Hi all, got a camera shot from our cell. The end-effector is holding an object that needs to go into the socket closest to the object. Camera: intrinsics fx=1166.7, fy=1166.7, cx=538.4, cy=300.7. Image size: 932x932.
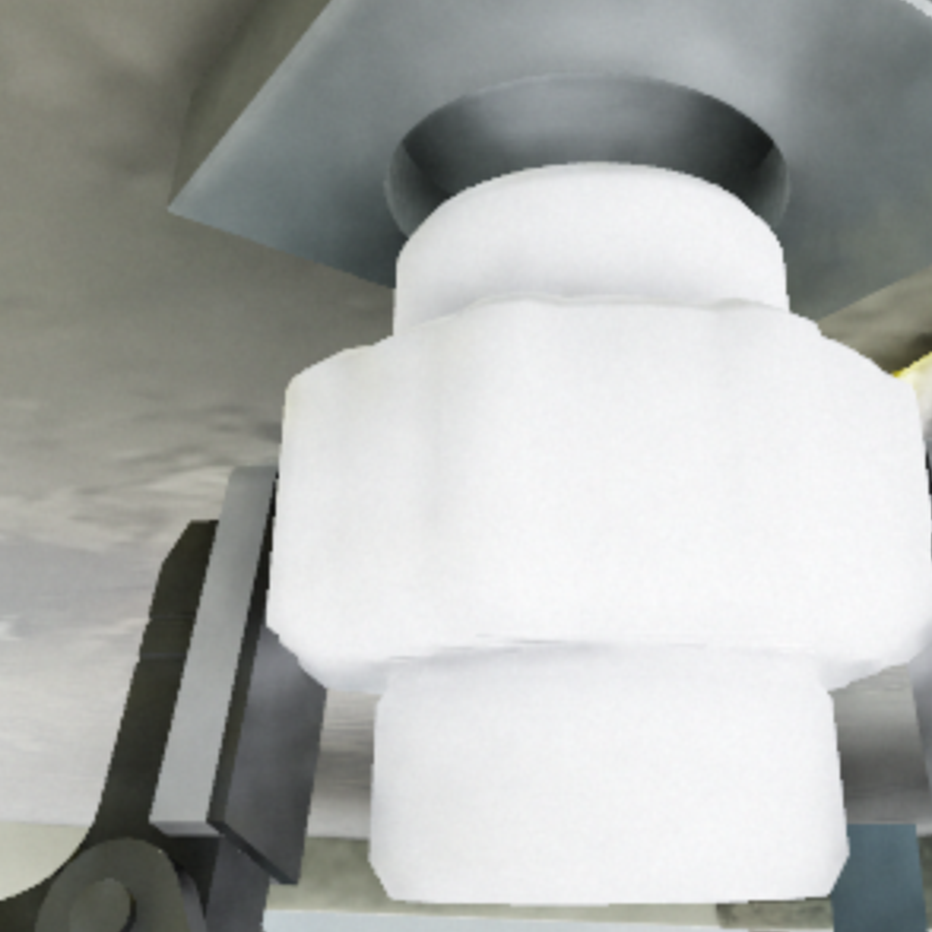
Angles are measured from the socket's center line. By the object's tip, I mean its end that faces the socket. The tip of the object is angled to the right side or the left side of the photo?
It is angled to the left side.

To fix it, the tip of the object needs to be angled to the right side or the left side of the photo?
It needs to be angled to the right side.

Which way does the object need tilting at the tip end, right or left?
Right

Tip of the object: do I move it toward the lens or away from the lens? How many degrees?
Away from the lens, 3.8°

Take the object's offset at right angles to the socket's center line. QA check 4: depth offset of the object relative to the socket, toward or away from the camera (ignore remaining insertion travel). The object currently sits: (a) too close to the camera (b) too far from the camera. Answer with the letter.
b

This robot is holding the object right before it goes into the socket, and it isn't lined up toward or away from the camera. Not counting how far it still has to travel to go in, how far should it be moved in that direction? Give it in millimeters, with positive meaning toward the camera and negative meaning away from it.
+4.3 mm
